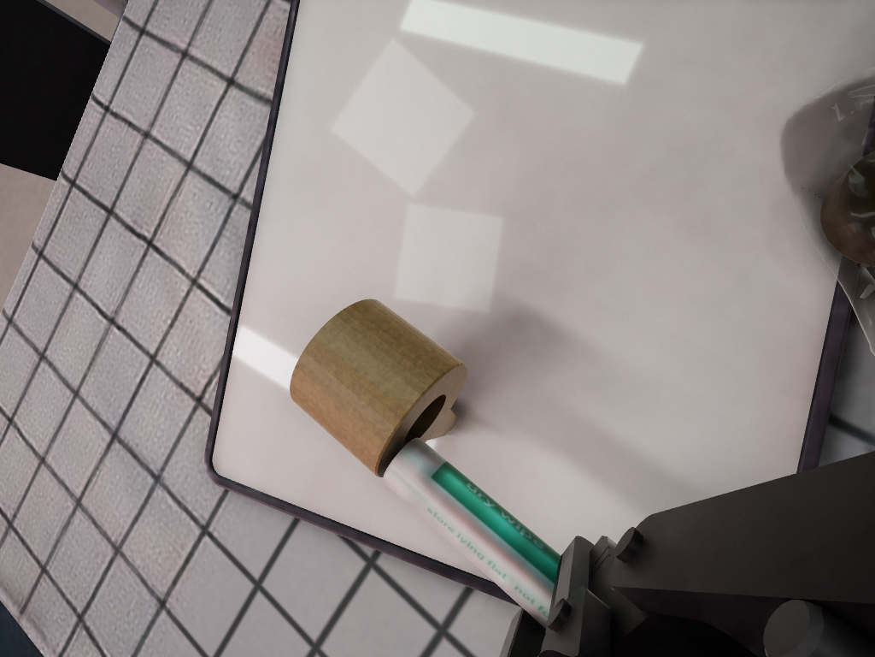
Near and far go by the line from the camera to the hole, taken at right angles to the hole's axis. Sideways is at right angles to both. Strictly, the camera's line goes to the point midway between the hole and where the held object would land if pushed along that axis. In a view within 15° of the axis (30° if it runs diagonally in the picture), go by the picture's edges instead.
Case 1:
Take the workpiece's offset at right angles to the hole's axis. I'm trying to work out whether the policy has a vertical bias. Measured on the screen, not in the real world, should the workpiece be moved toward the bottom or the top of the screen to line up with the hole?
Top
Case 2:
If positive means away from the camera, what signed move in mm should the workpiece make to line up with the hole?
+3.3 mm
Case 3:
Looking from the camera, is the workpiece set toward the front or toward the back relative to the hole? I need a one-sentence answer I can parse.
It is set toward the front.
